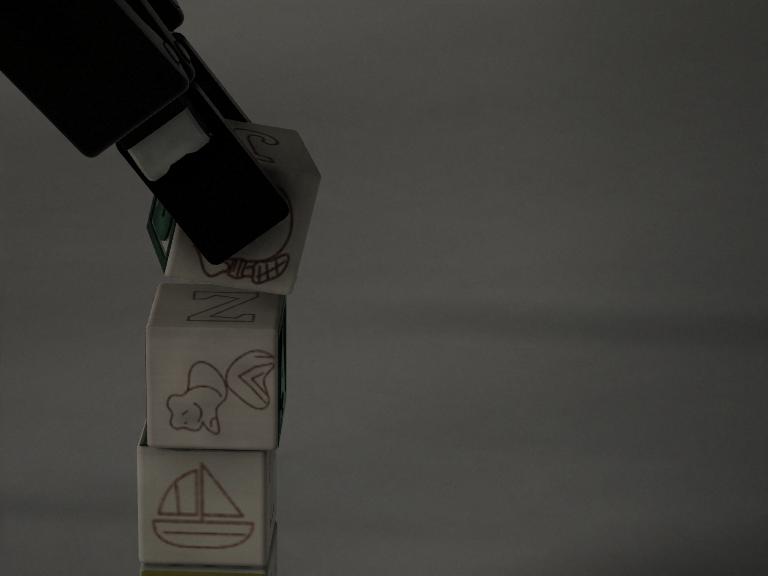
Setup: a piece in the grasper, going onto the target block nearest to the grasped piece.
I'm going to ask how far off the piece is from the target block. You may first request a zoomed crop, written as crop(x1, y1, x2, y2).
crop(20, 80, 360, 420)
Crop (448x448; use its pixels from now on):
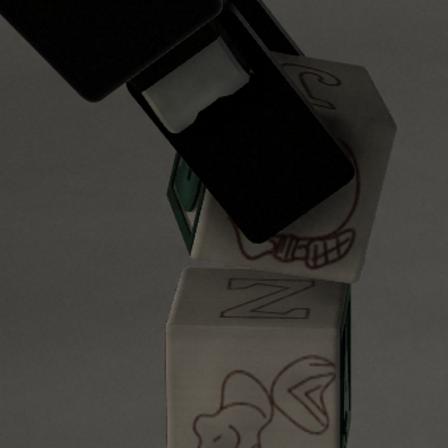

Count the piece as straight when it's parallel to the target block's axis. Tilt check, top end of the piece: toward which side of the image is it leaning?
Right

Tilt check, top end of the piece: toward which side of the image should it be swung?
Left
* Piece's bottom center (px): [260, 241]

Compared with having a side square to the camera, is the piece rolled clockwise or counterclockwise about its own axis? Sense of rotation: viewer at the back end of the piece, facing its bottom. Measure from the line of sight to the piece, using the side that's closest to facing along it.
Counterclockwise
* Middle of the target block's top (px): [259, 296]
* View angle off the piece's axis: 70°
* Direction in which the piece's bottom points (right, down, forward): [-0.24, 0.91, 0.33]
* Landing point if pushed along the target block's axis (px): [260, 297]
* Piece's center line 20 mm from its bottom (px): [285, 135]

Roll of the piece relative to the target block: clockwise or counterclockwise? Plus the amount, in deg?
14° counterclockwise

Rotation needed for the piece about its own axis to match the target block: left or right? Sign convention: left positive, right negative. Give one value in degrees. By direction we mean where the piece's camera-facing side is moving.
14
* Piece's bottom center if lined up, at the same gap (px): [258, 240]
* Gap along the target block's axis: 10 mm
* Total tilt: 13°
